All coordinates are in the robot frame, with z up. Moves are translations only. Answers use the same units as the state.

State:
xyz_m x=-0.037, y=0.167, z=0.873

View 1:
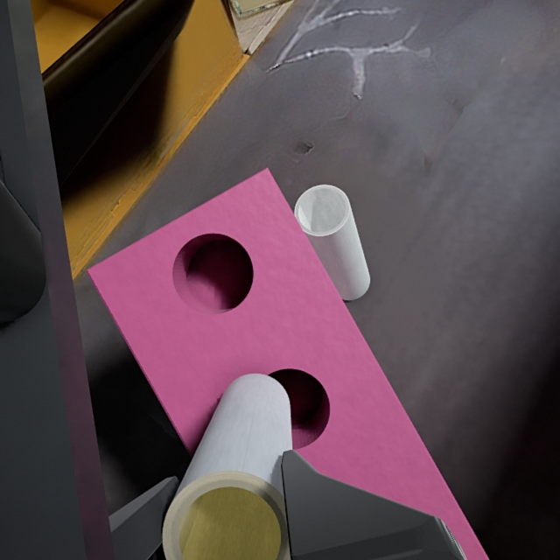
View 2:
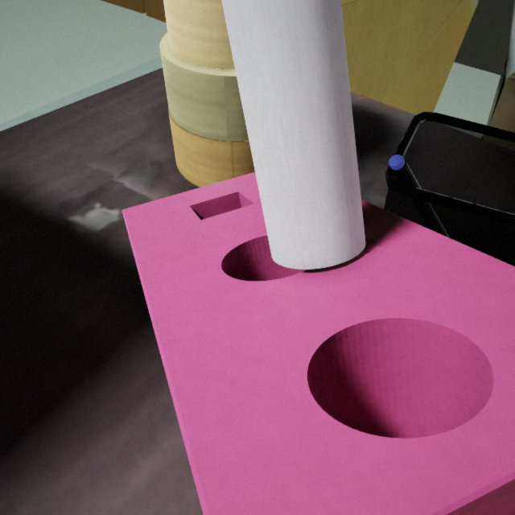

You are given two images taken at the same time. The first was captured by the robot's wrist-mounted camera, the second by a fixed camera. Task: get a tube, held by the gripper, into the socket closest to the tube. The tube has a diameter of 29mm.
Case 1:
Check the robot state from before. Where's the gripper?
x=-0.037, y=0.167, z=0.873
